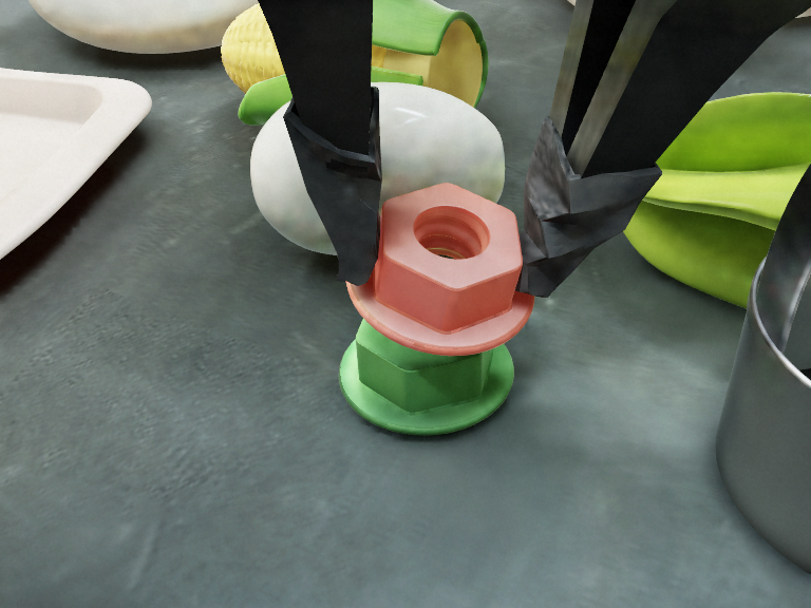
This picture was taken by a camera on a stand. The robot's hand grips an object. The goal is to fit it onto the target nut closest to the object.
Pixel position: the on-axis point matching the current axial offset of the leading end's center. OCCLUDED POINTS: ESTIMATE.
(422, 283)

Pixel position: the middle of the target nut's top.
(424, 322)

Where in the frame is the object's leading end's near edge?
(439, 358)

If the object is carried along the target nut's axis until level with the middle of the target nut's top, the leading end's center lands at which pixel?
(440, 324)

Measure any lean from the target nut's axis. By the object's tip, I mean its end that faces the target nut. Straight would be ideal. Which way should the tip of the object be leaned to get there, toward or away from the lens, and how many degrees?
Toward the lens, 10°

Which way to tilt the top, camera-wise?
Away from the camera.

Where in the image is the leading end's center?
(439, 284)

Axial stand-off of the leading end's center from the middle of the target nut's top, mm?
9.3 mm

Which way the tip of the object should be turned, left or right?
It should be turned to the right.

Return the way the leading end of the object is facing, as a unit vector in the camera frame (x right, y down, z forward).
[-0.13, 0.67, 0.73]

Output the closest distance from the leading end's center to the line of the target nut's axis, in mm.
3.2 mm
